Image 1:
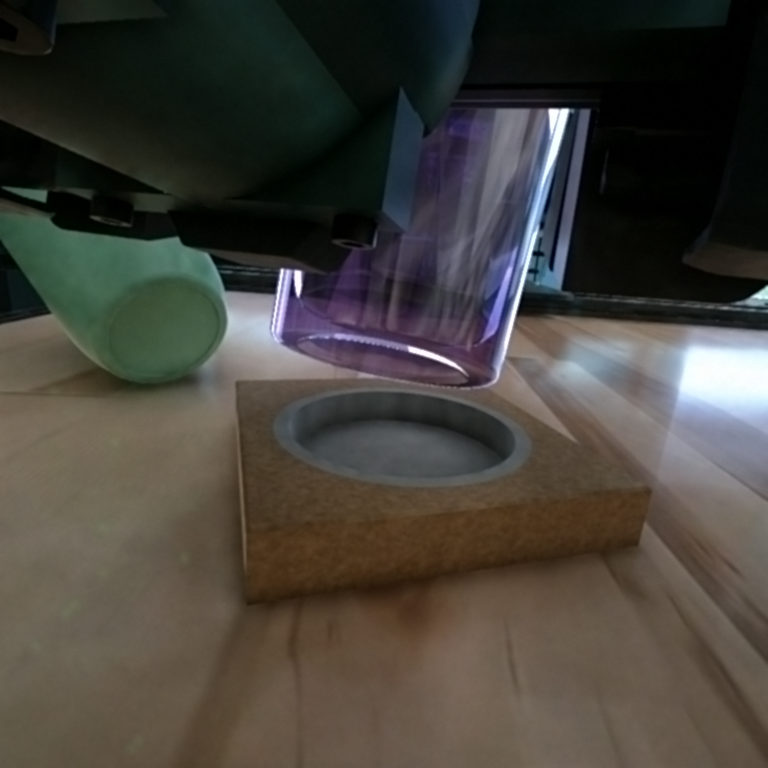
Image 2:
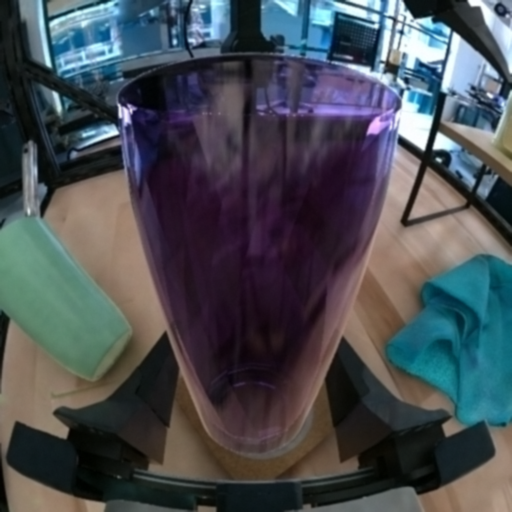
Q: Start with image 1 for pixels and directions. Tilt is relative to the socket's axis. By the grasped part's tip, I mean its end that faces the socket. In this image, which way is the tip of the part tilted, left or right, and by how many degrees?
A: Left, 7 degrees
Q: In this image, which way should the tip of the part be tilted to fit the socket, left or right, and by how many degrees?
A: Right, 7 degrees
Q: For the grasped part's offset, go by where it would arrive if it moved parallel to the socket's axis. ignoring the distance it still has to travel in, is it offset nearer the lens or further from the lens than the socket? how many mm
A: nearer the lens, 2.6 mm
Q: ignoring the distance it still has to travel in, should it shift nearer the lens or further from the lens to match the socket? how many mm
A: further from the lens, 2.6 mm
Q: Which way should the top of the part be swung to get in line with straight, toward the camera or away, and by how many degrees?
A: Toward the camera, 24°
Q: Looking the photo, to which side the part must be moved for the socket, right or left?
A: Right
